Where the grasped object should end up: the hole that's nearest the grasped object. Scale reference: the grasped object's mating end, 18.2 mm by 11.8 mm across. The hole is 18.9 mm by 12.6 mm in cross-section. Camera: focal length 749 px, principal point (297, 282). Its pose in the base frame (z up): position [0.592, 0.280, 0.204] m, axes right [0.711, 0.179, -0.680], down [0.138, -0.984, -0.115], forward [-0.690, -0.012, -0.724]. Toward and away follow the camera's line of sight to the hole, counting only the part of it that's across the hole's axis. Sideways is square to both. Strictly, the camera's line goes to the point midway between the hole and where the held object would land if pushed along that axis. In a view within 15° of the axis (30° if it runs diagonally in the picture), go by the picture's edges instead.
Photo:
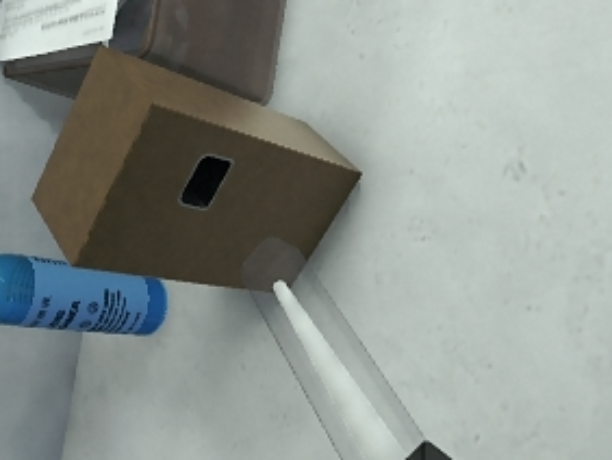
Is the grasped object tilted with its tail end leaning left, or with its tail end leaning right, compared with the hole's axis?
Left
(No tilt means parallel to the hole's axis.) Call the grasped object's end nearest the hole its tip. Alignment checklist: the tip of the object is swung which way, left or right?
right
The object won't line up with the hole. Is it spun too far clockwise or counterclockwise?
It's spun 9.5° too far clockwise.
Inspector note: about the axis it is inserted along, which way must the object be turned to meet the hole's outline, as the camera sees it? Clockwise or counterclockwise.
counterclockwise
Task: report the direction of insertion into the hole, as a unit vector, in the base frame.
[-0.87, 0.49, 0.00]
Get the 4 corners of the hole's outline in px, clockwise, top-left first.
(203, 153), (232, 162), (206, 208), (177, 202)
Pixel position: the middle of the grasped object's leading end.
(263, 254)
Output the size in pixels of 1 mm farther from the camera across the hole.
2.2
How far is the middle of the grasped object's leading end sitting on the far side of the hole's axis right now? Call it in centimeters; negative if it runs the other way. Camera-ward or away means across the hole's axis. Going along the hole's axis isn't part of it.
0.95
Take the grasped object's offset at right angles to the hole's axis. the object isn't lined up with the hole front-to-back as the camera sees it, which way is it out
back, away from the camera
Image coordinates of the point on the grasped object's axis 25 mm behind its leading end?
(293, 303)
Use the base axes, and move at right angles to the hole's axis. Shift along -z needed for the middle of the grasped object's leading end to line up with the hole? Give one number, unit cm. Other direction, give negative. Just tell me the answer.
-0.80
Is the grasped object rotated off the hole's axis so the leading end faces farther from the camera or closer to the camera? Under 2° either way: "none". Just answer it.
Farther
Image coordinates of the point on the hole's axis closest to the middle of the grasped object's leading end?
(253, 237)
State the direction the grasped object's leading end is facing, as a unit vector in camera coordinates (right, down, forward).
[-0.38, -0.59, 0.71]
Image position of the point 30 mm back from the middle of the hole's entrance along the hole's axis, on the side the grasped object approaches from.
(249, 233)
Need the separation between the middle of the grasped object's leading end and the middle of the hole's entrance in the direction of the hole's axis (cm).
3.24
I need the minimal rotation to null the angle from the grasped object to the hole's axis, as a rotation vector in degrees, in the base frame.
[5, 9, 1]
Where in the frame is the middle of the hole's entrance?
(205, 182)
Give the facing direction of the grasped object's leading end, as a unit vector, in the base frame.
[-0.84, 0.51, -0.19]
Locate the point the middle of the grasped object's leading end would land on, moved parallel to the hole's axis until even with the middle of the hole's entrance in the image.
(216, 199)
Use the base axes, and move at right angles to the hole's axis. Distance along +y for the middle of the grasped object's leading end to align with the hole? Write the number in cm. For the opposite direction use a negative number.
0.45
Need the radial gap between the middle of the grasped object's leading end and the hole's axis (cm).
0.95
